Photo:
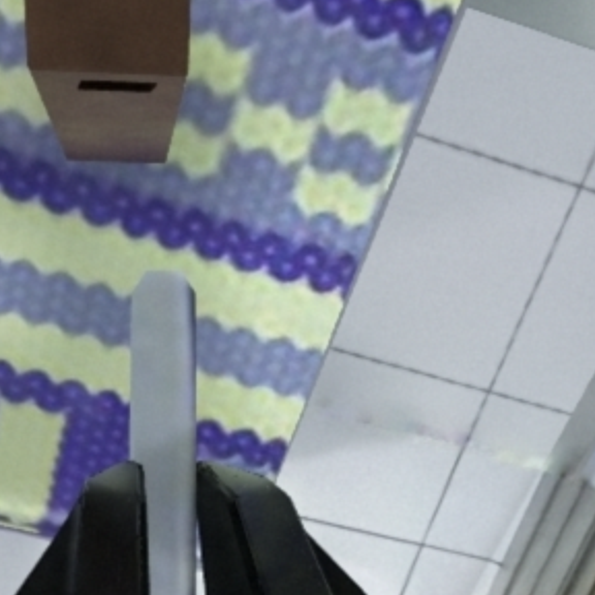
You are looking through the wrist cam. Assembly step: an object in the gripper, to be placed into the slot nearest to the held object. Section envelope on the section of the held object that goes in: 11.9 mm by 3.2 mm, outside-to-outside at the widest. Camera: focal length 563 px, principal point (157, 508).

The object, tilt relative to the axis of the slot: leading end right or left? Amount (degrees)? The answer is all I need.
Left, 1°
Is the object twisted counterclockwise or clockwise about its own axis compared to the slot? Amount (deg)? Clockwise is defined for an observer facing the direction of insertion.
Counterclockwise, 2°
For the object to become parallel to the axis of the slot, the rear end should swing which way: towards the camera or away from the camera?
Away
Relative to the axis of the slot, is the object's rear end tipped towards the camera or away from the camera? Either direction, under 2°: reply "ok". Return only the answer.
Towards
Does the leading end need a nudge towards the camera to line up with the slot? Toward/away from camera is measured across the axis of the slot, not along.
No
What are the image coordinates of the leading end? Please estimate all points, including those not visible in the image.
(163, 271)
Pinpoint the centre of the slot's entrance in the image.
(116, 86)
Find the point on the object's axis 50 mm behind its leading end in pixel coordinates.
(161, 557)
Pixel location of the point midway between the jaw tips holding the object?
(167, 471)
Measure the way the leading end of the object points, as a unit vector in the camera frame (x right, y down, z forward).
[0.00, -0.99, -0.17]
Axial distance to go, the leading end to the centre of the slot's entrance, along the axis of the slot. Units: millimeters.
29.1 mm
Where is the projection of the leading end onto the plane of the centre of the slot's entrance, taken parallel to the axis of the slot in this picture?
(167, 64)
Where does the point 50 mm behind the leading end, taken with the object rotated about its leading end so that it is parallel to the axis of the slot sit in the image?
(158, 543)
